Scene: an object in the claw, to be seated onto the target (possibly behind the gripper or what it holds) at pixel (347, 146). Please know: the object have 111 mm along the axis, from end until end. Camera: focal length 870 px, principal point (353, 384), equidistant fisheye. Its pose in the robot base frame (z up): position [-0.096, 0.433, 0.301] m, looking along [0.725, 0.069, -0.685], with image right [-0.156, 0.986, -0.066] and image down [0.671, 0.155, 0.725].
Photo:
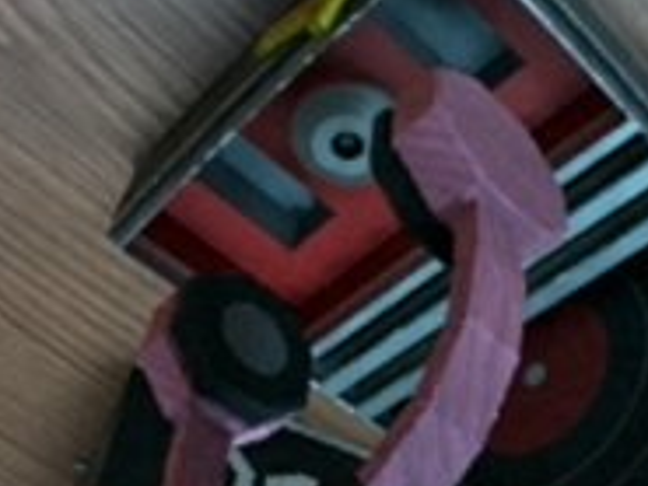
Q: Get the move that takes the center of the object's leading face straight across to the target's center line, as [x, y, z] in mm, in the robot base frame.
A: [4.3, -1.9, 0.0]
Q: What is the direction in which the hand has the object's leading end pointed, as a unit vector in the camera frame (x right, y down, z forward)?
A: [0.08, -0.73, 0.68]
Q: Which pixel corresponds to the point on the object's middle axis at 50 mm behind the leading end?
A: (325, 355)
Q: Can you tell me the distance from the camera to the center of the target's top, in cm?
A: 27.3 cm
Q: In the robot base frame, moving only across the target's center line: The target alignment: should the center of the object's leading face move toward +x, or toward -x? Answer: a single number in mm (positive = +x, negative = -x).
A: 4
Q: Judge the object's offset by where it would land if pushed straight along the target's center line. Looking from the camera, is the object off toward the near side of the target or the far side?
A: Near side
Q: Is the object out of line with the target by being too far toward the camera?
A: Yes
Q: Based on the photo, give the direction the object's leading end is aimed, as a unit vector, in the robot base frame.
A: [-0.01, 0.01, -1.00]
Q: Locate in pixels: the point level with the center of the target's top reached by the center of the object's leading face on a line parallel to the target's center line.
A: (355, 135)
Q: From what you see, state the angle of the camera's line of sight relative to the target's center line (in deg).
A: 31.2°
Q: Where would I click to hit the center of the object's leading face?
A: (344, 222)
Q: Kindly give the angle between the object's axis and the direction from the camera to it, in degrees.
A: 36.6°
